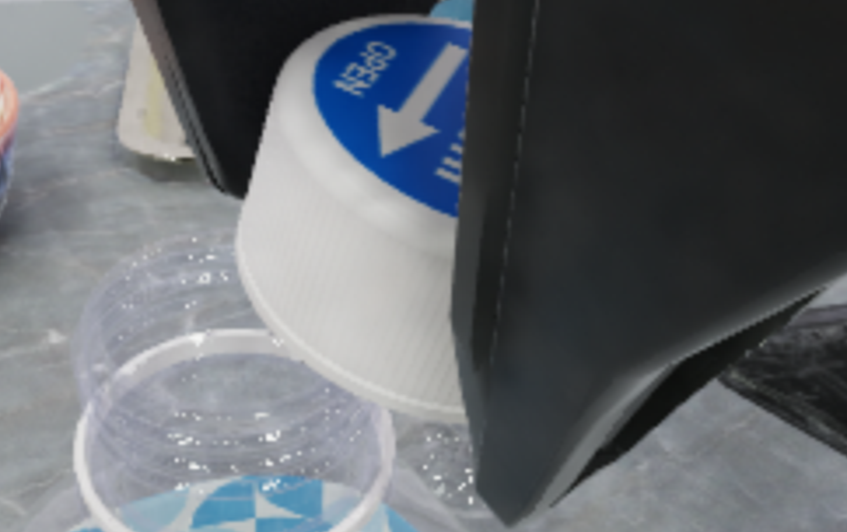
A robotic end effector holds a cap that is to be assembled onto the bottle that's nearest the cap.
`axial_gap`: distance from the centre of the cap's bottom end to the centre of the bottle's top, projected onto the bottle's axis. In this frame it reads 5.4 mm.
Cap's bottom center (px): [424, 272]
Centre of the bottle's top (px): [235, 309]
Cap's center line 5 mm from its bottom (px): [444, 224]
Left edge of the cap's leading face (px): [236, 235]
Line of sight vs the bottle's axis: 50 deg
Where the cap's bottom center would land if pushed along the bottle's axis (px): [417, 324]
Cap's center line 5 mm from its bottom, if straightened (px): [430, 220]
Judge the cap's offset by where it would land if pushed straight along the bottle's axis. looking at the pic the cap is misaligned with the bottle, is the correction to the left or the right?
to the left
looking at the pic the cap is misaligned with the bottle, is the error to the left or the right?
to the right
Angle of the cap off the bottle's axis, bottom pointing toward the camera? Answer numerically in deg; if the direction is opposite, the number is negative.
-4
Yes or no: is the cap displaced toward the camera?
Yes
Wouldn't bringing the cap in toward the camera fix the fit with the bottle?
No
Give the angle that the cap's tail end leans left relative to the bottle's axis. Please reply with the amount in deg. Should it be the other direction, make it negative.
-11
